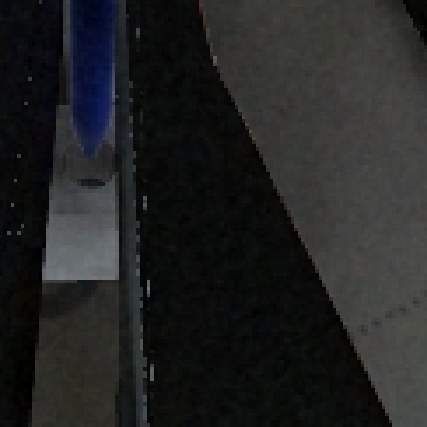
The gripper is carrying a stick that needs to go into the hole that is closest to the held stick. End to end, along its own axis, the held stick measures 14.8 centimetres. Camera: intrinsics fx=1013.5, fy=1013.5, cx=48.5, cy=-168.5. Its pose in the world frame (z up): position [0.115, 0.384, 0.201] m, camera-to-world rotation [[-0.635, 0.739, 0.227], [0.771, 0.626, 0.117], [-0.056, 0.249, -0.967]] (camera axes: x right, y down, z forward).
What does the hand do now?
It's lined up and straight, so slide it straight in.
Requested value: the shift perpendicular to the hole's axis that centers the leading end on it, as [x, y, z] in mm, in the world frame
[0.0, 0.2, 0.2]
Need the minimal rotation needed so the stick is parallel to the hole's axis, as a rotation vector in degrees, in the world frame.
[0, 0, 0]
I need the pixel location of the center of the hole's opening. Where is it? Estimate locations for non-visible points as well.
(90, 161)
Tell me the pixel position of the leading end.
(89, 152)
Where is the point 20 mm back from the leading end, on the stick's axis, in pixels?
(91, 92)
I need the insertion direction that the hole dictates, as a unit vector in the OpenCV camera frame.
[0.01, 0.66, 0.75]
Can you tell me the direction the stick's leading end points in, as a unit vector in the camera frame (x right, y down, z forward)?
[0.02, 0.65, 0.76]
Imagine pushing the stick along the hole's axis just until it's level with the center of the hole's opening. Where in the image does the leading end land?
(89, 160)
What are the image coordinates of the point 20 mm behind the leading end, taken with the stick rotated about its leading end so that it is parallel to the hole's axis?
(92, 92)
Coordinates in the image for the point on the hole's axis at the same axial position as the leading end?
(90, 154)
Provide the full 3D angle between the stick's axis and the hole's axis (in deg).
1
